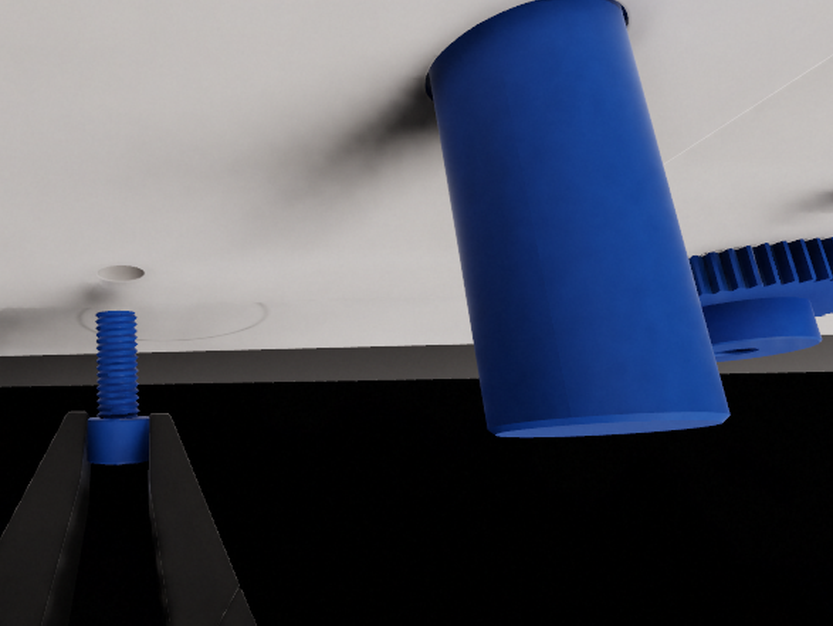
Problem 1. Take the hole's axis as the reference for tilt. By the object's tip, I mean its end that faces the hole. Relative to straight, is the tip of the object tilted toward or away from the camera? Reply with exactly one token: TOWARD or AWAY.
TOWARD
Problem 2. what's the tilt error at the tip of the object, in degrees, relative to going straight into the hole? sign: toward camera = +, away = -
+9.4°
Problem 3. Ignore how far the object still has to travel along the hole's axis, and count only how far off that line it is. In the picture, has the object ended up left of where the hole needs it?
Yes
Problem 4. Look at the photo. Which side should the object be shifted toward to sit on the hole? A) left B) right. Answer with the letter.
B
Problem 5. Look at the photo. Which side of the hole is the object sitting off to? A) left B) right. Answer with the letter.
A
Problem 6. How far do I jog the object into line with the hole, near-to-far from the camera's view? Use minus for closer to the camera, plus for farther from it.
-2.9 mm
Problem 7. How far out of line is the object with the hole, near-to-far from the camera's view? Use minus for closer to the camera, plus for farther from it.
+2.9 mm
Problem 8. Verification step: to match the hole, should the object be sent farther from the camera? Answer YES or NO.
NO
